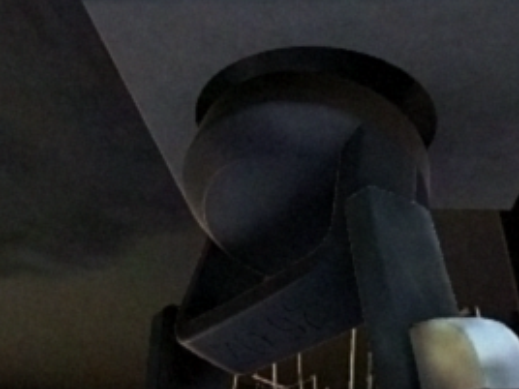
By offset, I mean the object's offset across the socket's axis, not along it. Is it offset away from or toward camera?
Away
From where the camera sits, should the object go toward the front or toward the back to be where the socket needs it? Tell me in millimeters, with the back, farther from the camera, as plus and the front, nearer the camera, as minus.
-6.0 mm
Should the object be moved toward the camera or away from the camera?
toward the camera
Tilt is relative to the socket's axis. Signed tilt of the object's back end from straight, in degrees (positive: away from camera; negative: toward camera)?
-14°
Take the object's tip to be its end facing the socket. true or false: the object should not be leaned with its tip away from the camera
true
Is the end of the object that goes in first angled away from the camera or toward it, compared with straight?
away
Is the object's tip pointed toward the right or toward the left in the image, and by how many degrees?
Toward the right, 7°
